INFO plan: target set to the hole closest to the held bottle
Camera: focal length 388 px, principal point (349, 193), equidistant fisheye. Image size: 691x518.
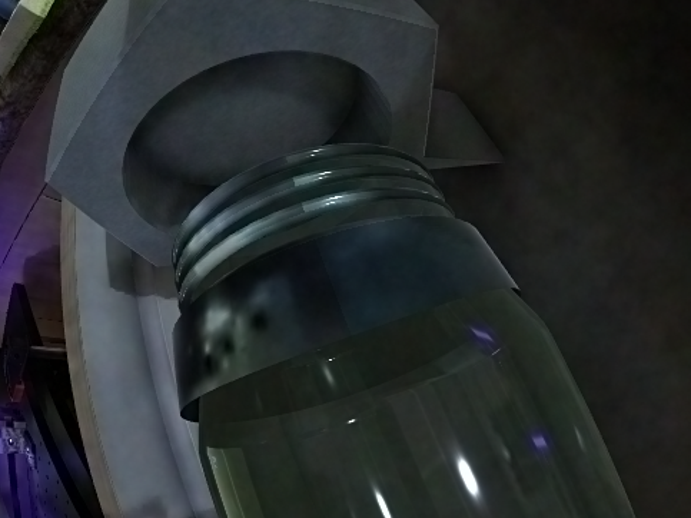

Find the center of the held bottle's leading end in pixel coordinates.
(309, 240)

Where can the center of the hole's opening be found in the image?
(264, 169)

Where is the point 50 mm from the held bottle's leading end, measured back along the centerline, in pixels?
(392, 457)

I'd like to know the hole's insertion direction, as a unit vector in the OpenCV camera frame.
[-0.37, -0.79, 0.49]

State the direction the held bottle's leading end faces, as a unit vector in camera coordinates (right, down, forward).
[-0.34, -0.77, 0.55]

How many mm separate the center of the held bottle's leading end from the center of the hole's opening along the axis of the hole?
19.7 mm

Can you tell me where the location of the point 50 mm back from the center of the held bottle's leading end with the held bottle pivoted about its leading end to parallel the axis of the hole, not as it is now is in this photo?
(397, 453)

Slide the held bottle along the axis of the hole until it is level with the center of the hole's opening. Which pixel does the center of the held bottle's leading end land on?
(284, 174)

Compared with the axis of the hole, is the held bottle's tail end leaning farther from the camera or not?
no

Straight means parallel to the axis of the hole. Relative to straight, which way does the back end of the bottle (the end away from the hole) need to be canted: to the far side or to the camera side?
Far side

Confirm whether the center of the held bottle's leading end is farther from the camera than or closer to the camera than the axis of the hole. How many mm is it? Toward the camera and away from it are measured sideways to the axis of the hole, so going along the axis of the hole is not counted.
farther, 4.5 mm

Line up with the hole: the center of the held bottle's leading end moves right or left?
left

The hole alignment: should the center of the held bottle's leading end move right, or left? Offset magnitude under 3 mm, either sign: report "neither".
left
